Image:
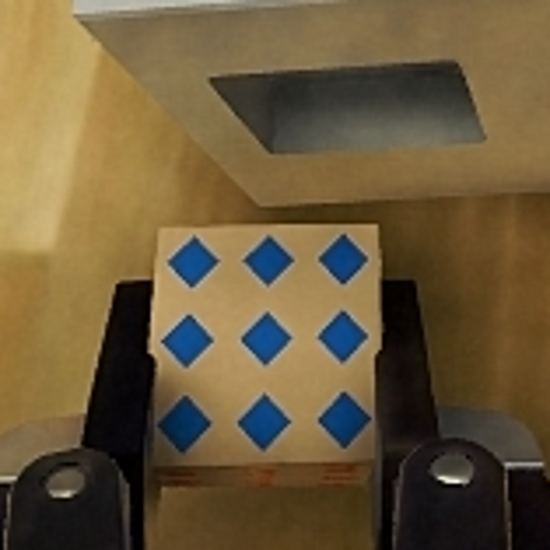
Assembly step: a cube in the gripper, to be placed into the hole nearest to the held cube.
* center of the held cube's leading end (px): (272, 246)
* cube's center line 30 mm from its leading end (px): (260, 473)
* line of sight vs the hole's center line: 70°
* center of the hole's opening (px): (355, 112)
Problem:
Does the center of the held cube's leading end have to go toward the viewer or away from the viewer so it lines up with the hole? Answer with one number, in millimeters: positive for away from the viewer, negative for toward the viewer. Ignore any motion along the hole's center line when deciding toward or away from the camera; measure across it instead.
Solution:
-16
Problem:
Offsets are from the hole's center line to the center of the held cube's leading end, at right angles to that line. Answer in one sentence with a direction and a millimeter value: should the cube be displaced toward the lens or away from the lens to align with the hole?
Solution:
It should be displaced 16 mm toward the lens.
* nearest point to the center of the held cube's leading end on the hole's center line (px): (353, 216)
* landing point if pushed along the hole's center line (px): (277, 147)
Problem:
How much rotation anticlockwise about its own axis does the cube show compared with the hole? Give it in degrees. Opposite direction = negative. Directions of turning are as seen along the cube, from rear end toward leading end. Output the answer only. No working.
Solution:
-14
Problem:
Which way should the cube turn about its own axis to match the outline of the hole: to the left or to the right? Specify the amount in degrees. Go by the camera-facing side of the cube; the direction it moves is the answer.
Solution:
left, 14°
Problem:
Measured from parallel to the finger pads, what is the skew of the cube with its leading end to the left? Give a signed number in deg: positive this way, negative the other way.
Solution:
-2
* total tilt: 0°
